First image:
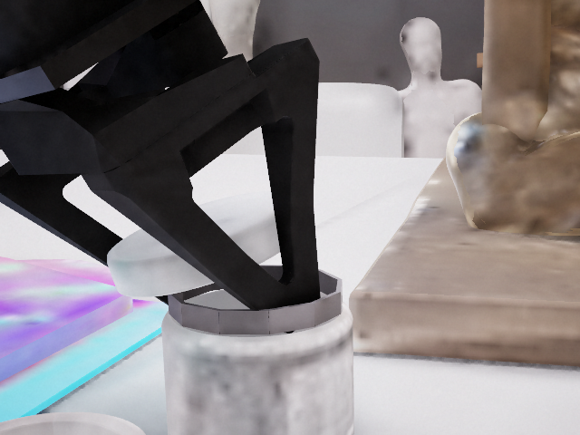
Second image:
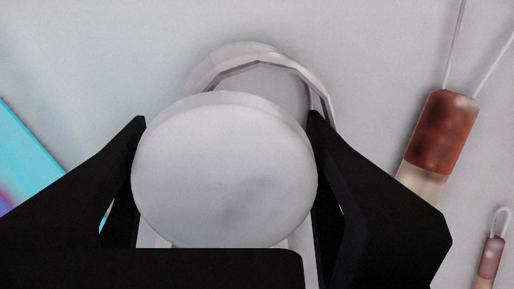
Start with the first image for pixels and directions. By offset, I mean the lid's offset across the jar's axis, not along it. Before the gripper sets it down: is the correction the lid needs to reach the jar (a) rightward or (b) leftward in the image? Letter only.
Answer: a
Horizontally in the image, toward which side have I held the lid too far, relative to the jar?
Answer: The left.
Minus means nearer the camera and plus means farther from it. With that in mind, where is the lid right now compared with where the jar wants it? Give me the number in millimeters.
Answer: +7.5 mm
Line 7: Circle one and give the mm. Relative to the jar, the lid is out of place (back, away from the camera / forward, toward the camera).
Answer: Back, away from the camera, 7.5 mm
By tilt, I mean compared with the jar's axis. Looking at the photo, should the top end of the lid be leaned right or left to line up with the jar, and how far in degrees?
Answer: Right, 15°
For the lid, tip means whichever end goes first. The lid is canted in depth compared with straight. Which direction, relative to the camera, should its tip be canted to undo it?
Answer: Toward the camera
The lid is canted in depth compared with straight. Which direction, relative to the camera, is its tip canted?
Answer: Away from the camera
